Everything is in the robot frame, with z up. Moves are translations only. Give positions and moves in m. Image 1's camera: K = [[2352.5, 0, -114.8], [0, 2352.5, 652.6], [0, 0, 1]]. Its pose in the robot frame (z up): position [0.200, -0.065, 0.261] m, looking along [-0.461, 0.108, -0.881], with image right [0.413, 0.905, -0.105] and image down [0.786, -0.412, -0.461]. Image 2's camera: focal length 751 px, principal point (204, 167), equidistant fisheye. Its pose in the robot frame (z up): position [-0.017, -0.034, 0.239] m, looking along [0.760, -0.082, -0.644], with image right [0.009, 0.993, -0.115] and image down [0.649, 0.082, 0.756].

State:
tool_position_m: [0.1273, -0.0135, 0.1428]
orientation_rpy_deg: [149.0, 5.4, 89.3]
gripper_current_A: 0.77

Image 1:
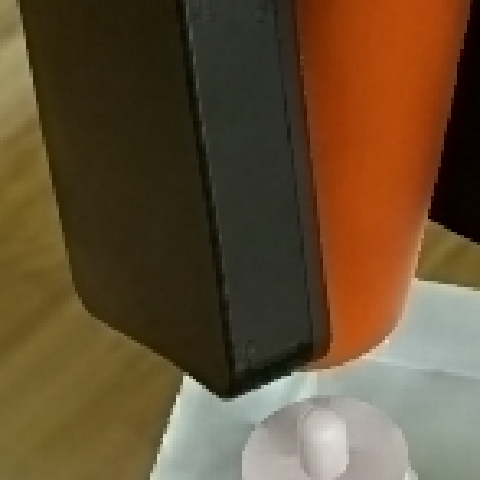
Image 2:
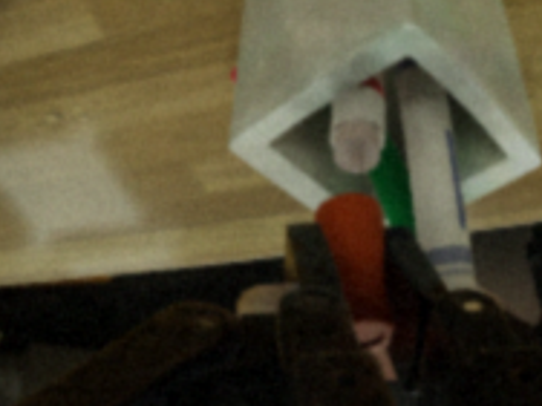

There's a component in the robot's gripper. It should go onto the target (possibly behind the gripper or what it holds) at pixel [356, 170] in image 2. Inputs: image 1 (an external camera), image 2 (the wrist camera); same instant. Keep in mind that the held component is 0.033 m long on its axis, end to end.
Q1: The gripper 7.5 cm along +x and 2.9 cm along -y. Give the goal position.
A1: [0.2023, -0.0425, 0.1428]
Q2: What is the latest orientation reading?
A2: [149.0, 5.4, 89.3]
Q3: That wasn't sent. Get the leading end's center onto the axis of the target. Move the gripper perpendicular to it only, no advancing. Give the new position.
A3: [0.1294, -0.0109, 0.1428]
